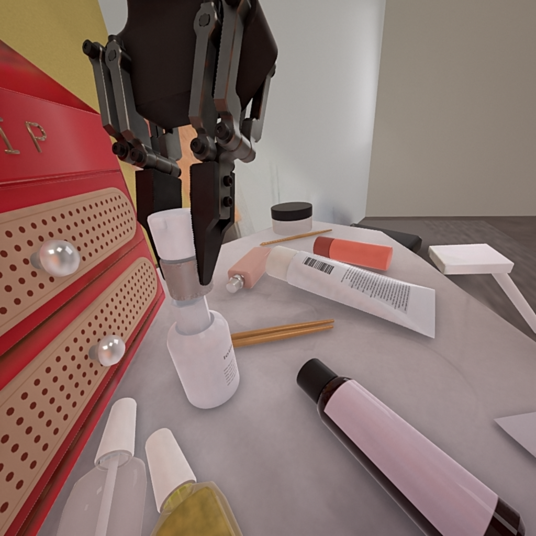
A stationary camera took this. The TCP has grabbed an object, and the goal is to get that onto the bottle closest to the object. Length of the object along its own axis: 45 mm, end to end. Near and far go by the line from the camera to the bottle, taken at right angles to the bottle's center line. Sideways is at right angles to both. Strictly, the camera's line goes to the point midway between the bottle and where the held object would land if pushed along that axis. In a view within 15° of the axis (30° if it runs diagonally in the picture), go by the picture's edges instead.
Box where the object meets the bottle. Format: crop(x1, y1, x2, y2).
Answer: crop(130, 190, 300, 360)
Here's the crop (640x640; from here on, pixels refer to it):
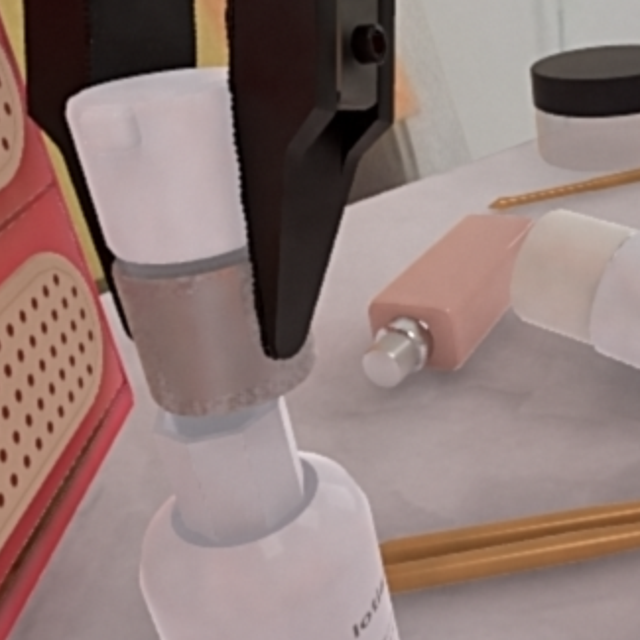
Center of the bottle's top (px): [218, 405]
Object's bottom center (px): [237, 376]
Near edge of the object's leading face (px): [249, 412]
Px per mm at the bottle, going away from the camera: 3.2
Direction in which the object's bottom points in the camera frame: [0.10, 0.91, 0.41]
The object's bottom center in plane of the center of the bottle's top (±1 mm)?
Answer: No
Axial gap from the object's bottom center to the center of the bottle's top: 4.9 mm
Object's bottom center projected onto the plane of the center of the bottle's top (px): [245, 402]
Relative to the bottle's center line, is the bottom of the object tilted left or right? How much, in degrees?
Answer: Left, 1°
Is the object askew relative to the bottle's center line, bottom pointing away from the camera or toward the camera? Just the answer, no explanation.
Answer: Toward
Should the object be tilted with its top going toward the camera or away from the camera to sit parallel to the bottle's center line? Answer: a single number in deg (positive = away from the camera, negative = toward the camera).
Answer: -2
